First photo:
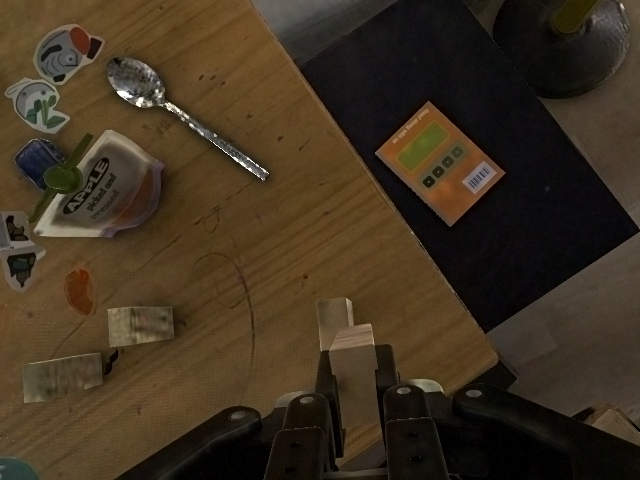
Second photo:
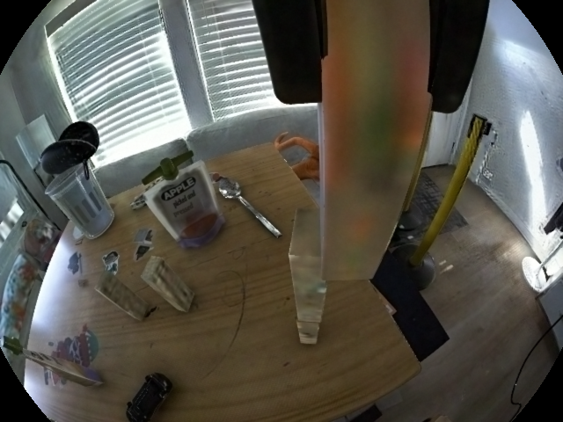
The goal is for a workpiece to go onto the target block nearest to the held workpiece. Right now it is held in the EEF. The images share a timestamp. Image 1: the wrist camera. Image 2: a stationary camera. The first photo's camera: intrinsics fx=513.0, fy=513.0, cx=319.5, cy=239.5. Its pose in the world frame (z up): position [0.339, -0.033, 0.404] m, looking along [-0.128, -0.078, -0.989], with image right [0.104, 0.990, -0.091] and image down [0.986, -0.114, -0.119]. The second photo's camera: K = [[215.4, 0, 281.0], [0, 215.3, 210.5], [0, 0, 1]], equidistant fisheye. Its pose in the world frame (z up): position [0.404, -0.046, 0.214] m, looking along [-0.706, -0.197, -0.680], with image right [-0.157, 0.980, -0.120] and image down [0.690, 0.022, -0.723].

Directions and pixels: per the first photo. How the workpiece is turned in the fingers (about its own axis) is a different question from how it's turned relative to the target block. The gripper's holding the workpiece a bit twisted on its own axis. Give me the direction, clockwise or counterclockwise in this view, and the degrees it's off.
Counterclockwise, 3.1°

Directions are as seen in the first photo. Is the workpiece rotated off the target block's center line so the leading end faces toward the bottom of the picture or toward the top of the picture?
up

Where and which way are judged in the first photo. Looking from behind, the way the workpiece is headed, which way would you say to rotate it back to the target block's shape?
Clockwise.

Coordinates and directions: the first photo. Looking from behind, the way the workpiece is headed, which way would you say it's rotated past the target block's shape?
Counterclockwise.

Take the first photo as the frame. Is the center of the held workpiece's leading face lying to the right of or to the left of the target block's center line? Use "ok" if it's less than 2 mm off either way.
right

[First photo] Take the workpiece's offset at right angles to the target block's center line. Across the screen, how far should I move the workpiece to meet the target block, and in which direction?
12.7 mm to the left

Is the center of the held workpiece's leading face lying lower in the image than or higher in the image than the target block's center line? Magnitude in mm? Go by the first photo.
lower, 12.4 mm

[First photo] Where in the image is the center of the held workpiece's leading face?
(359, 352)

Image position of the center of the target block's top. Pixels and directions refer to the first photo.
(333, 324)

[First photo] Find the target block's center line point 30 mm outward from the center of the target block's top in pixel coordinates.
(328, 327)

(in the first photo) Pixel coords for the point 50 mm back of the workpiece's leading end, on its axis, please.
(359, 370)

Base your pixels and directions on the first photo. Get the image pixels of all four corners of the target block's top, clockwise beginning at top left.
(315, 300), (346, 296), (351, 349), (320, 352)

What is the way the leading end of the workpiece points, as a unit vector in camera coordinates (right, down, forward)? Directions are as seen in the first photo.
[0.08, 0.08, 0.99]

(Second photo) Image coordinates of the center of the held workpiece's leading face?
(344, 244)

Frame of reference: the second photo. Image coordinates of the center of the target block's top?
(311, 229)

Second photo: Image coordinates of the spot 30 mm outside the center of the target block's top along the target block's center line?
(308, 162)

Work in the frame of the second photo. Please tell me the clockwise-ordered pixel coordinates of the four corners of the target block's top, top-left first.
(295, 207), (331, 207), (330, 257), (287, 255)

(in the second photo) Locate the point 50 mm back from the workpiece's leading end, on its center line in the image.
(362, 68)

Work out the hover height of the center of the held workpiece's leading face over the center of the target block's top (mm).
8.8 mm

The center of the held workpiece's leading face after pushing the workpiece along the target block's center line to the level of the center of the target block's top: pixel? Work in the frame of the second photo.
(341, 260)

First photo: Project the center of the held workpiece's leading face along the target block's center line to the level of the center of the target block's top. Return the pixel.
(359, 350)
